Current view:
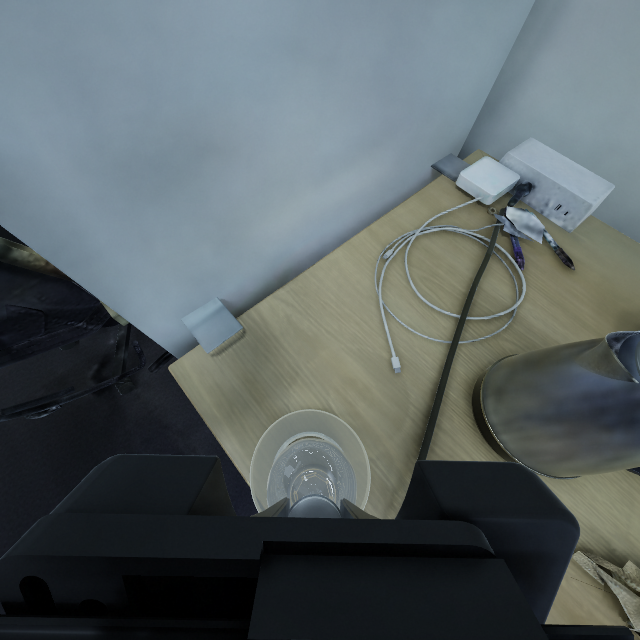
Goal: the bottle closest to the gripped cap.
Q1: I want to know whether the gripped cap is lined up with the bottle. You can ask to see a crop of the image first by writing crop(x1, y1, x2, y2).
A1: crop(220, 450, 380, 610)
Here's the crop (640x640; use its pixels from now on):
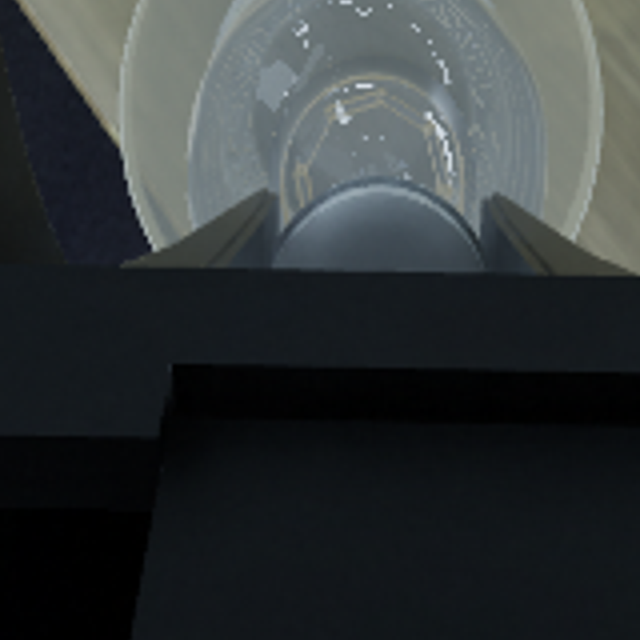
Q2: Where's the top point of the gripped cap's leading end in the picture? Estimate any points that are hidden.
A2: (378, 175)
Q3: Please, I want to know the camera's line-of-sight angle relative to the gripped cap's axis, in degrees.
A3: 7.5°
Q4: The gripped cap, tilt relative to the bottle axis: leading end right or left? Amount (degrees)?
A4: Can't tell exactly from this view: somewhere between 16.0° left and 19.0° right. A closer look or another angle would help.
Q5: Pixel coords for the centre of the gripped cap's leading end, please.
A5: (377, 322)
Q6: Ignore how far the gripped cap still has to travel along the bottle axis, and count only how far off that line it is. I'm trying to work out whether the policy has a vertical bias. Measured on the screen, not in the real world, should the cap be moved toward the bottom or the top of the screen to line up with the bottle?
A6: Top
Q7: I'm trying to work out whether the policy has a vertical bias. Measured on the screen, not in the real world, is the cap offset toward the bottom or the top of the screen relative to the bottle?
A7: Bottom
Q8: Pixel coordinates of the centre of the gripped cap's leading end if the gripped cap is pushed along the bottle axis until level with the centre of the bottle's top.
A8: (374, 286)
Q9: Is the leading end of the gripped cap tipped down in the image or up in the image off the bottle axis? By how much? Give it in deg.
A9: Can't tell exactly from this view: somewhere between 27.0° up and 8.0° down. A closer look or another angle would help.
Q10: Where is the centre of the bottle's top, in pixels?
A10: (373, 183)
